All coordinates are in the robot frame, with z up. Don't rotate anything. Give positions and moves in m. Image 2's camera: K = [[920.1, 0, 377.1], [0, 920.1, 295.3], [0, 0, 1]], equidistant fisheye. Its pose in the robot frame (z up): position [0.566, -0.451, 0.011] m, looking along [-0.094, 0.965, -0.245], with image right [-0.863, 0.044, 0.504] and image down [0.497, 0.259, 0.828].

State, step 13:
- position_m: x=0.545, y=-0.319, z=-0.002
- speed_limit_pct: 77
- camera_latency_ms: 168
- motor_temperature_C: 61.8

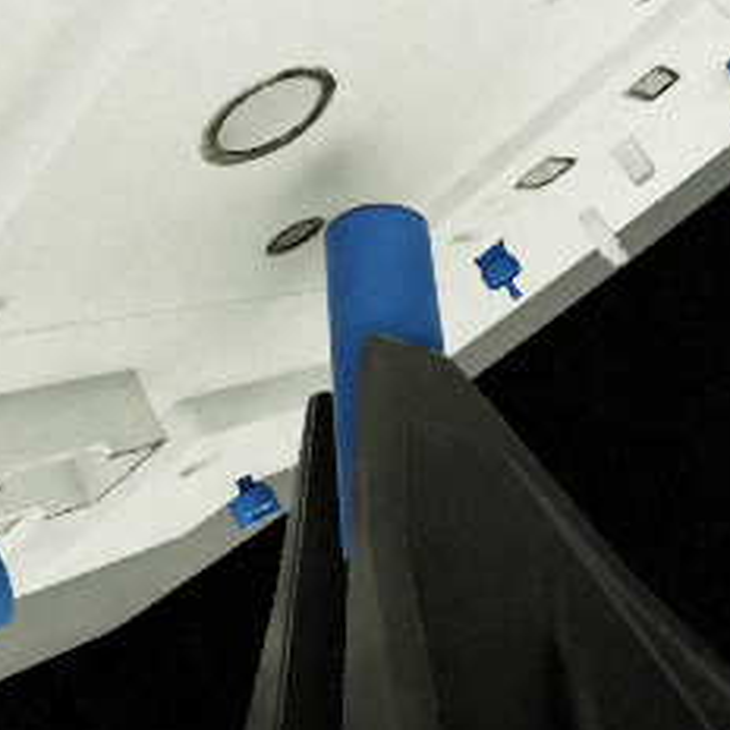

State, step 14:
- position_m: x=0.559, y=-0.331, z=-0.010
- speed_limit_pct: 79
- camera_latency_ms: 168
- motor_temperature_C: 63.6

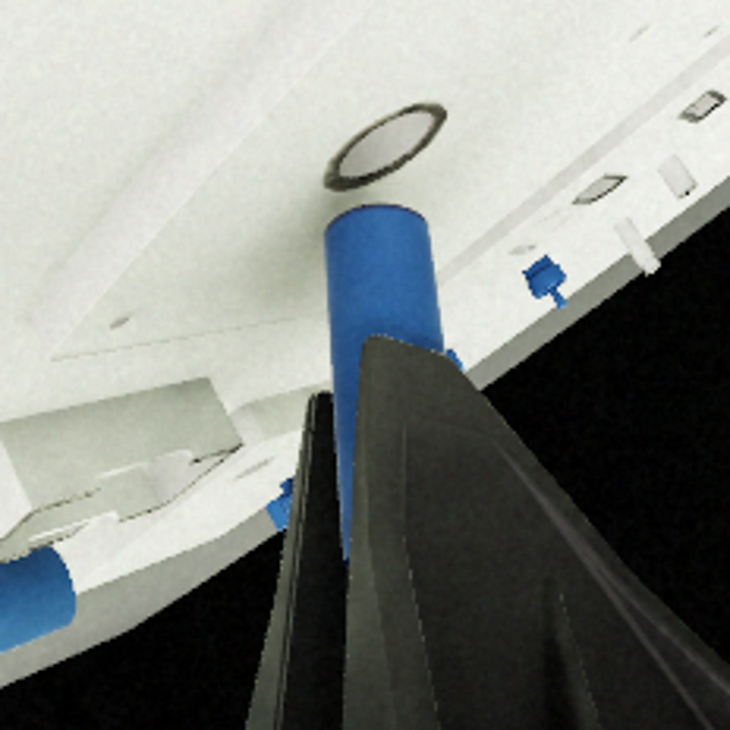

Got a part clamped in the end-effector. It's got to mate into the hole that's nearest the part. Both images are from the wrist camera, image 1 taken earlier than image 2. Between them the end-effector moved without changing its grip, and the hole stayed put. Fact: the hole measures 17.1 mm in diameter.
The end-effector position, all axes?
x=0.559, y=-0.331, z=-0.010
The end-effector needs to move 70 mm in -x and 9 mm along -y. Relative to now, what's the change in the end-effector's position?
x=-0.070, y=-0.009, z=0.000
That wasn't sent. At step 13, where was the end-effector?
x=0.545, y=-0.319, z=-0.002
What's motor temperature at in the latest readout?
63.6 C
